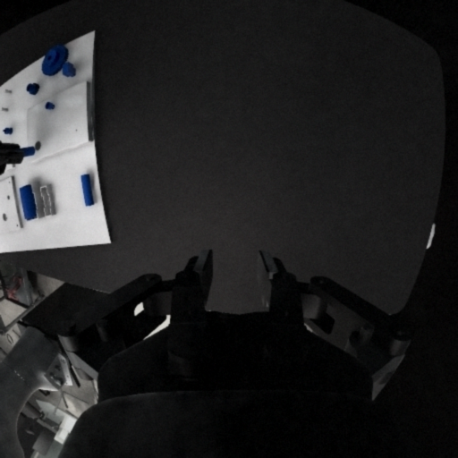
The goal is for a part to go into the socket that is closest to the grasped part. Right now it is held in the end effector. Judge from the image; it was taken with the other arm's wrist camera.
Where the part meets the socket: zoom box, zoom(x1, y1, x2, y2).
zoom(0, 100, 100, 200)
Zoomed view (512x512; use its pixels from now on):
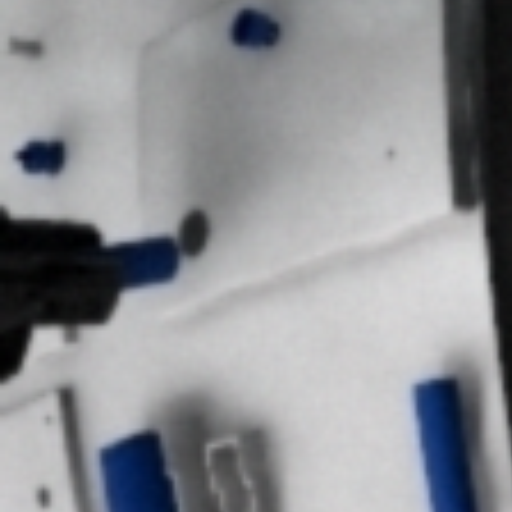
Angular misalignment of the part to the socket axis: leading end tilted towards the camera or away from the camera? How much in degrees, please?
Hard to tell from this view: probably between 29° towards and 5° away. A closer look or another angle would help.
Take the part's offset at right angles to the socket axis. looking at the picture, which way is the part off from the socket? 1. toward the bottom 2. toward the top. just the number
1
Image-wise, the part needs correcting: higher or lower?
Higher
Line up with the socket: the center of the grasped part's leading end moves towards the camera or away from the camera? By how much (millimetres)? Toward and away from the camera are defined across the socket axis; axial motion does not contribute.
Can't tell exactly from this view: probably between 8.0 mm towards and 4.0 mm away. I'd look again from closer, or from another side.
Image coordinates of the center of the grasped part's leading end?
(169, 258)
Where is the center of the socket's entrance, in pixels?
(193, 233)
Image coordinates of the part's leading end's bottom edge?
(170, 281)
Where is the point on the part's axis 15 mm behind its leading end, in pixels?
(134, 264)
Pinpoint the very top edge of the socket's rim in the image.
(196, 209)
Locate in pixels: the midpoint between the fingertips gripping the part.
(86, 272)
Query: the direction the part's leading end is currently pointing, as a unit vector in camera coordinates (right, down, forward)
[0.25, -0.35, 0.90]
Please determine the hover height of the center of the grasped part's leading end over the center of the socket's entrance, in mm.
9.2 mm
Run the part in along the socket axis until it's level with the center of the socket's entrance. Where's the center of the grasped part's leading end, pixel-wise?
(187, 258)
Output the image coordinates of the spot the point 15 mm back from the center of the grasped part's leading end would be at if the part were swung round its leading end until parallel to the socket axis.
(139, 258)
